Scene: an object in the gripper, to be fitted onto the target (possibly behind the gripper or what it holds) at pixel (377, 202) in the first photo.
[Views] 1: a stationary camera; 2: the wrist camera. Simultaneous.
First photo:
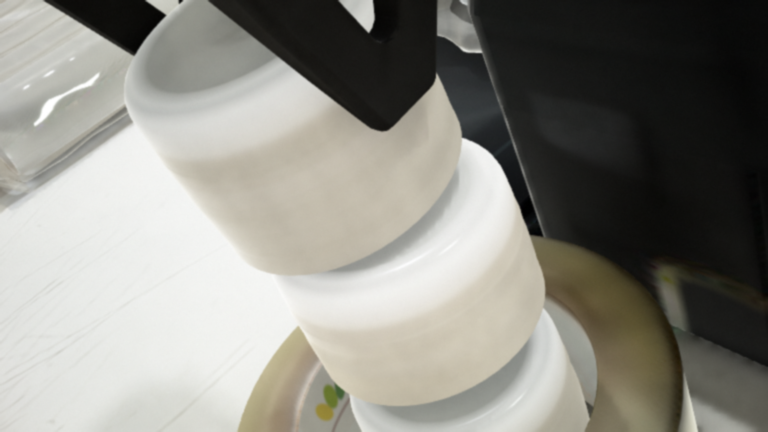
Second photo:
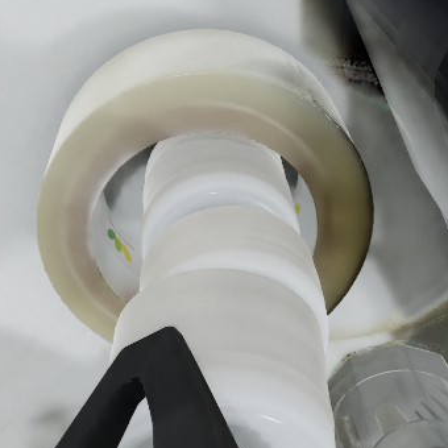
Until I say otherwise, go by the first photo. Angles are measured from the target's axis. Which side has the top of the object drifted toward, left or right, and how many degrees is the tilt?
Left, 4°

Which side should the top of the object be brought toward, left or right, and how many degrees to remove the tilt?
Right, 4°

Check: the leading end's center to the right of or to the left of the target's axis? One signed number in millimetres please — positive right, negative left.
-4

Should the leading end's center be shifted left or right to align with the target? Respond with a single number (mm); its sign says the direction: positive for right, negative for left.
4

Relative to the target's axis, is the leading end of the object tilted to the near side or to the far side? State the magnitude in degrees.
far side, 6 degrees

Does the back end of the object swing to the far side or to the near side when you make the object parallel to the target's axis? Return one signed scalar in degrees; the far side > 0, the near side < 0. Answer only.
6

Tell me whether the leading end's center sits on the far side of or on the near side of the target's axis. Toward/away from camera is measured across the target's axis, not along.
far side

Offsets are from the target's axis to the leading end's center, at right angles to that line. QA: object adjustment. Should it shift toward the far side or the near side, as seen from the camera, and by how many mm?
Near side, 7 mm
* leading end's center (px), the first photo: [339, 173]
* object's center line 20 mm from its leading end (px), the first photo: [294, 100]
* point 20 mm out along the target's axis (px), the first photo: [339, 123]
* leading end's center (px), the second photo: [217, 347]
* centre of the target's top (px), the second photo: [234, 350]
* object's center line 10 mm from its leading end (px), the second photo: [216, 376]
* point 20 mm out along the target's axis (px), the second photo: [240, 402]
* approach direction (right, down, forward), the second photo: [0.00, -0.60, 0.80]
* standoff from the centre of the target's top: 6 mm
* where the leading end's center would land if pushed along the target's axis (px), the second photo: [216, 332]
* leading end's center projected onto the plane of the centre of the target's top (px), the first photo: [351, 196]
